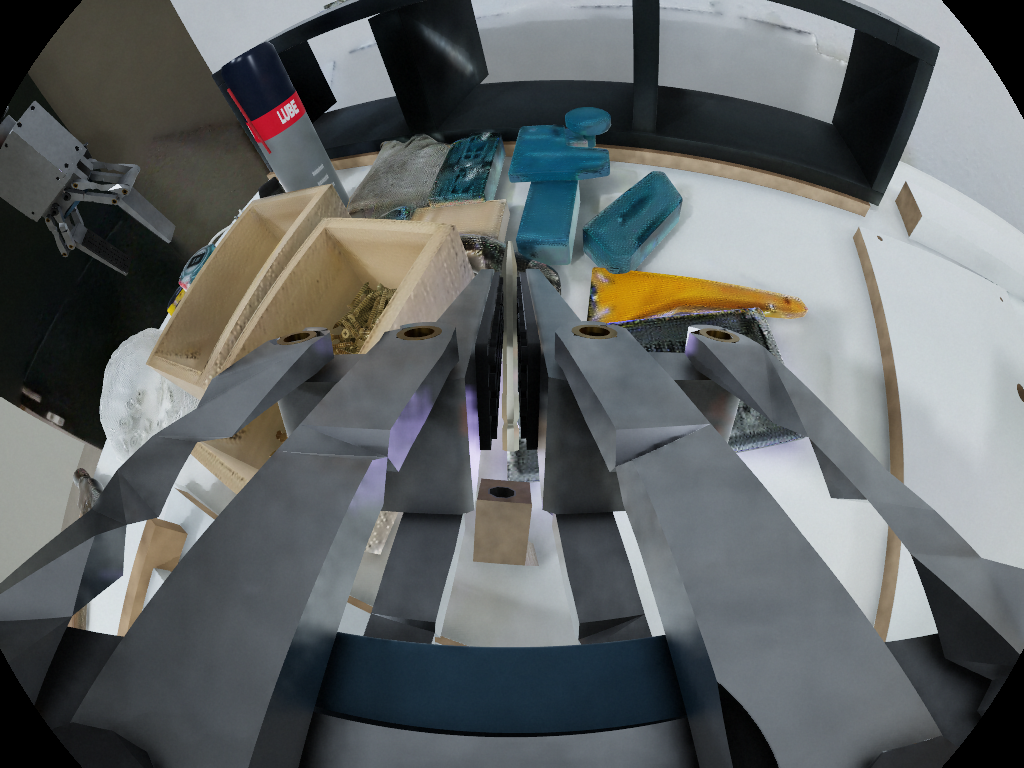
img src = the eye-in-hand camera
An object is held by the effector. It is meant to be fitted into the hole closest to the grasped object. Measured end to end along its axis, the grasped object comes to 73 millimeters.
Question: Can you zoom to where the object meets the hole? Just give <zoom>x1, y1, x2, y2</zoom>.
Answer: <zoom>410, 340, 600, 530</zoom>
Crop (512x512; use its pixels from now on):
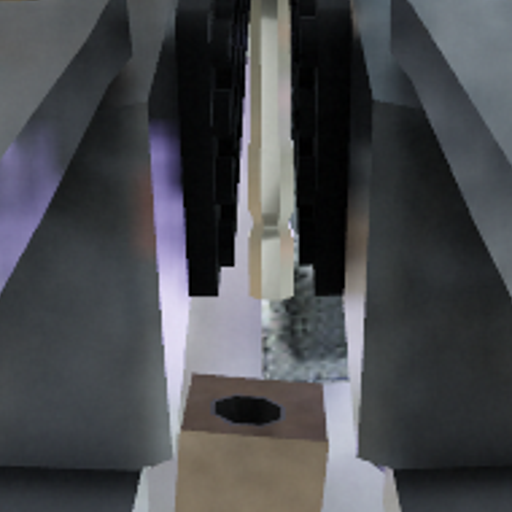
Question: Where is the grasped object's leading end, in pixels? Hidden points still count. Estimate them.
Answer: (271, 293)
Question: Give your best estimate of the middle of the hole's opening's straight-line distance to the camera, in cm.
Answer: 15.2 cm
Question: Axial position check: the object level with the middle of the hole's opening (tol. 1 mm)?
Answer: no
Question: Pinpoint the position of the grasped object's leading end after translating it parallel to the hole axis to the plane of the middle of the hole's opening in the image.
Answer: (260, 415)
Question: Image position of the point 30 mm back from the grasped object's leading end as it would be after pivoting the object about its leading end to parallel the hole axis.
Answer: (291, 70)
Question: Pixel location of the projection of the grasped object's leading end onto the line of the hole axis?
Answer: (258, 288)
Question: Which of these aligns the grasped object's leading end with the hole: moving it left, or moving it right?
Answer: left
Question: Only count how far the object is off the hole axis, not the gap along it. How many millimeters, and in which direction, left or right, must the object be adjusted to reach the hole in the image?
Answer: 1.8 mm, left
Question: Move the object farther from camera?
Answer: Yes
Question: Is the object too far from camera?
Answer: No
